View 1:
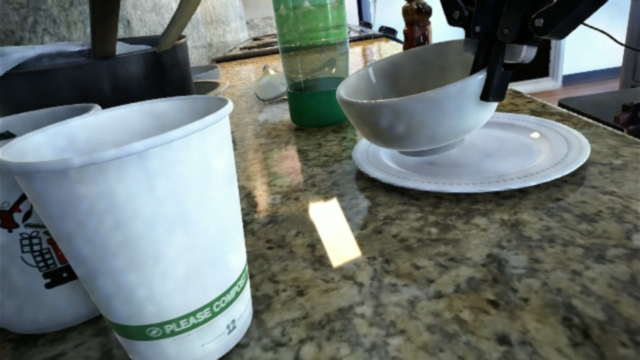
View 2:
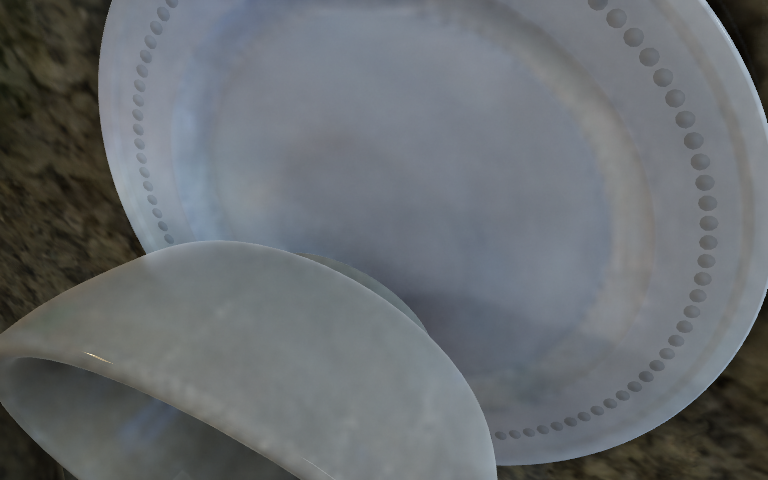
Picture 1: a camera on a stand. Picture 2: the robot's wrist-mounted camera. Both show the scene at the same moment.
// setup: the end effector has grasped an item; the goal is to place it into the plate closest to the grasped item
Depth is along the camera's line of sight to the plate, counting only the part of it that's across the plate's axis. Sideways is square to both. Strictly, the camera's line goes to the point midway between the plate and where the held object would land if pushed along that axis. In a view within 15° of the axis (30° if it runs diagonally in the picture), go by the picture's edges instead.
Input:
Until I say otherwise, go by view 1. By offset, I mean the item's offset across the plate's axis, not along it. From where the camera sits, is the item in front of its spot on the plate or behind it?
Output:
in front
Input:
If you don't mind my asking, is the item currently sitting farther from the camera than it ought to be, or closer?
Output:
closer
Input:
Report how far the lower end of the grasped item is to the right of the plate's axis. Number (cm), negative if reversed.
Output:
-2.85
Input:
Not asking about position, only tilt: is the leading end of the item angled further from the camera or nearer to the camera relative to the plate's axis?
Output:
Further
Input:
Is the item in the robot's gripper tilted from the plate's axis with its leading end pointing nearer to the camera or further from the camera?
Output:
Further
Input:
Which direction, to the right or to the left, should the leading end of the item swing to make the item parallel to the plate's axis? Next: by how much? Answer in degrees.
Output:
8° left
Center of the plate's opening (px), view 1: [466, 143]
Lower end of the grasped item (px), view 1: [430, 139]
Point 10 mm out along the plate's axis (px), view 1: [466, 132]
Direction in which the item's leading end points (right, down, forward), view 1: [0.30, 0.85, 0.44]
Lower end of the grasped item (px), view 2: [340, 326]
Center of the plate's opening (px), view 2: [395, 232]
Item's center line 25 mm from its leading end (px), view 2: [299, 394]
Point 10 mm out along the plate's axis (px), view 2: [382, 252]
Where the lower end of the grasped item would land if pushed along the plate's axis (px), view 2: [355, 303]
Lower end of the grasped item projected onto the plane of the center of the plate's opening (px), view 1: [431, 151]
